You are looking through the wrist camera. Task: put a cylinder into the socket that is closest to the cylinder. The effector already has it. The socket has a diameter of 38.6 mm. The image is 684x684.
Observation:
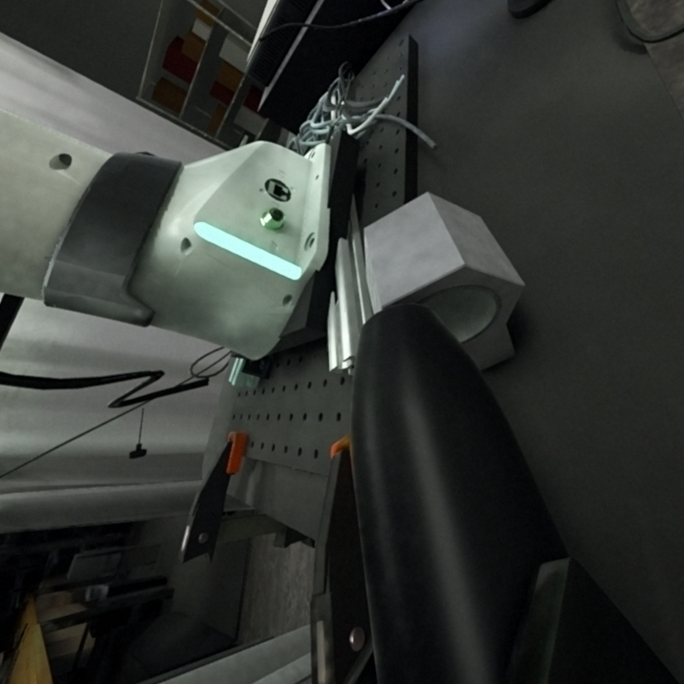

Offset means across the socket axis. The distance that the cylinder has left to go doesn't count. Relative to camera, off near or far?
Near
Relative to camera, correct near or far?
Far
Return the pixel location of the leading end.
(398, 325)
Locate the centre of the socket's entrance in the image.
(450, 321)
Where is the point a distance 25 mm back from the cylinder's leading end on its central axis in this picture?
(420, 403)
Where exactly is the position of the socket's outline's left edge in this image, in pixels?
(404, 336)
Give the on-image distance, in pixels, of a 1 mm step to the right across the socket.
2.5
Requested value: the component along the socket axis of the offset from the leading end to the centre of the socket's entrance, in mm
11 mm
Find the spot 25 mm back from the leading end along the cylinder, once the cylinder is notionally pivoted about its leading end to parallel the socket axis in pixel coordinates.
(418, 403)
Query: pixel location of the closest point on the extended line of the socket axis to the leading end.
(459, 346)
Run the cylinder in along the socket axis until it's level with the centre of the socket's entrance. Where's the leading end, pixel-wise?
(390, 298)
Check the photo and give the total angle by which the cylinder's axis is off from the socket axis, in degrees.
1 degree
